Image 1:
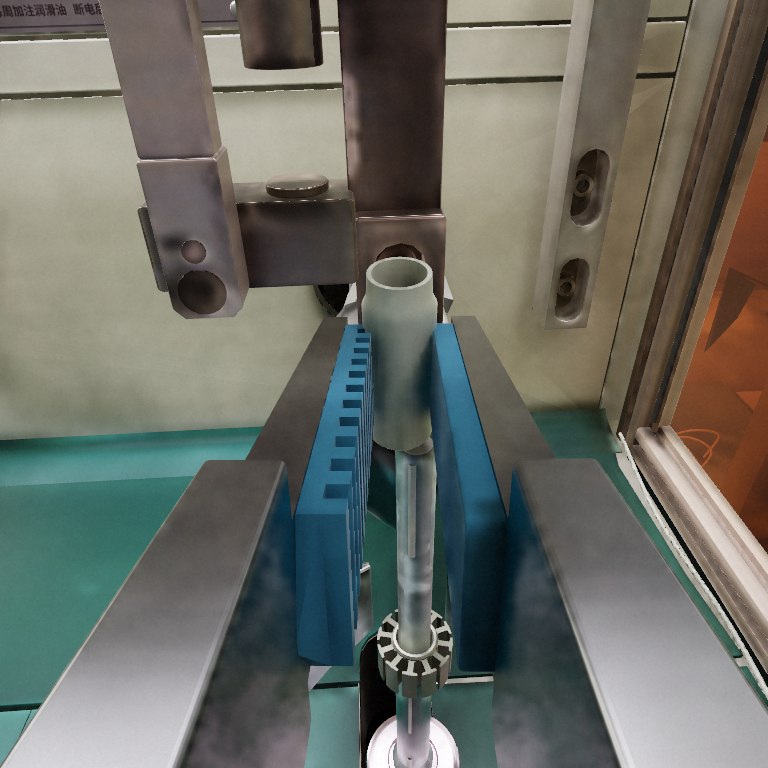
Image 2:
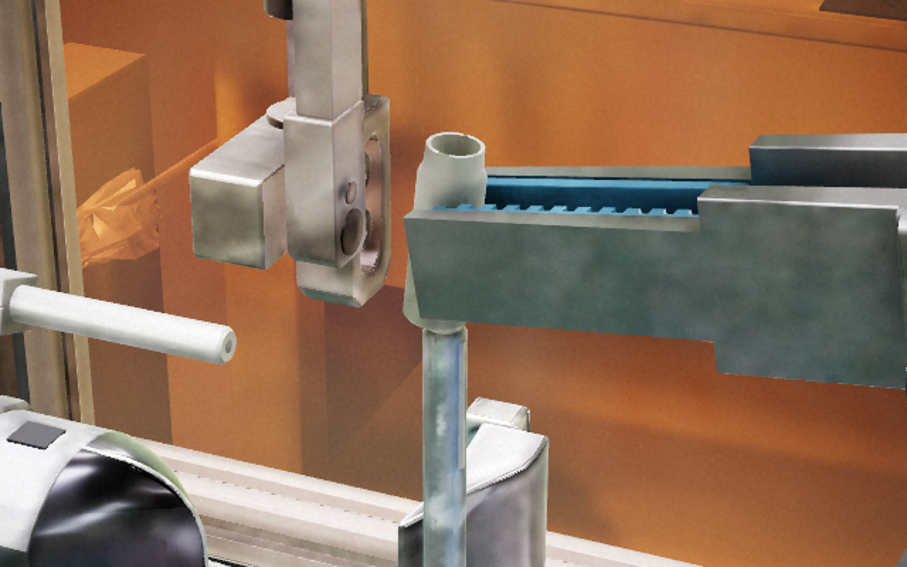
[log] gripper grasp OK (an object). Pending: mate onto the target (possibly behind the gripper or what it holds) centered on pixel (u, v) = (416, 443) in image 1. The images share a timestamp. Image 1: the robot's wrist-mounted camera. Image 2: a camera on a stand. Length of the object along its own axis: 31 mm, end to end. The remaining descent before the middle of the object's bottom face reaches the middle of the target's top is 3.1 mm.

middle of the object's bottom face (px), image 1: (400, 428)
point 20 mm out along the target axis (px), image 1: (417, 344)
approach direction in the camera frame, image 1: [0.02, 0.83, 0.56]
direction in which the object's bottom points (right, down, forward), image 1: [0.02, 0.76, 0.65]
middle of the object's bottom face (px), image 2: (436, 315)
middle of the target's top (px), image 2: (445, 324)
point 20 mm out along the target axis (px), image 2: (445, 213)
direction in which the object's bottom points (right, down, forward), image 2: [-0.10, 0.87, 0.48]
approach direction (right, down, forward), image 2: [0.00, 0.90, 0.44]
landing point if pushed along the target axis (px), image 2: (436, 331)
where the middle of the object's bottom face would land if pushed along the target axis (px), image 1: (400, 442)
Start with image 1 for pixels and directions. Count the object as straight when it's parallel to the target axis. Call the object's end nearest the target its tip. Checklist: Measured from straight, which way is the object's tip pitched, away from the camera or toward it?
The tip is pitched 6° away from the camera.
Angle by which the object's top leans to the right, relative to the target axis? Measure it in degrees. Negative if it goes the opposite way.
0
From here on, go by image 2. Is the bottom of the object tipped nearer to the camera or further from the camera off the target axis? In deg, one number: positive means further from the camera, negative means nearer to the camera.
+3
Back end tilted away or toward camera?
toward
